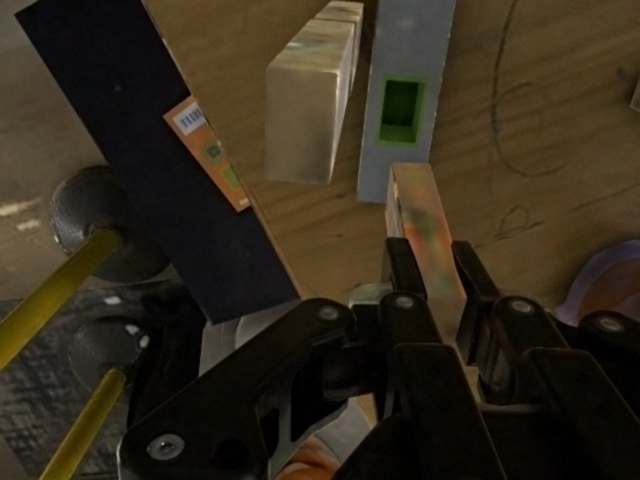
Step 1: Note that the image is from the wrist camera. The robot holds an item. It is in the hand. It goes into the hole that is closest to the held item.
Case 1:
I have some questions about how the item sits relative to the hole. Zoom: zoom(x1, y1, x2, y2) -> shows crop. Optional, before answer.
zoom(240, 0, 560, 320)
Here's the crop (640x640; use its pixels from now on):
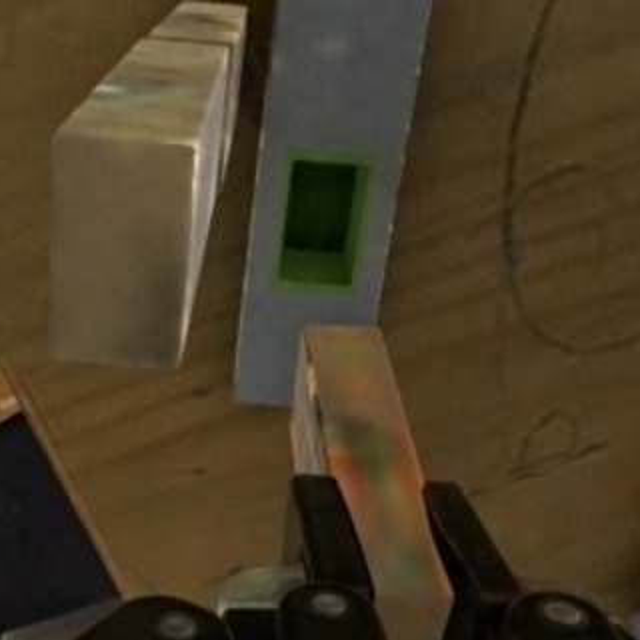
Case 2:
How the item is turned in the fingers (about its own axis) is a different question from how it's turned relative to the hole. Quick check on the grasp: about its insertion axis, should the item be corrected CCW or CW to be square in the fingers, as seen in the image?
CW
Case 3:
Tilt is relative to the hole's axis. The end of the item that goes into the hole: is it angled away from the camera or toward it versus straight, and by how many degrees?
Toward the camera, 9°
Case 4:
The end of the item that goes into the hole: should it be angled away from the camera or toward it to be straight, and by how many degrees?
Away from the camera, 9°
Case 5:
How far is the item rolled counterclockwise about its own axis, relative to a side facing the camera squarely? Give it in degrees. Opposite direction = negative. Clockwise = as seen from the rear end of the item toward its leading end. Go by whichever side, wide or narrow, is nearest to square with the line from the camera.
-15
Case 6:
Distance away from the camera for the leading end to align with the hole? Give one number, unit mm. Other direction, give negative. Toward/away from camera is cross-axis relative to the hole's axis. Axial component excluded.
-22.4
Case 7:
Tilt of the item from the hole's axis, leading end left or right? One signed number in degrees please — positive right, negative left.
-1
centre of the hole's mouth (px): (322, 224)
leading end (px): (333, 379)
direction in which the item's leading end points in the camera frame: [0.03, -0.61, 0.79]
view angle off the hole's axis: 15 degrees
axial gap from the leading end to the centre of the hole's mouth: 31.8 mm
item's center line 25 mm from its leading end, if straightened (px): (340, 434)
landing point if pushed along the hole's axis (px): (325, 323)
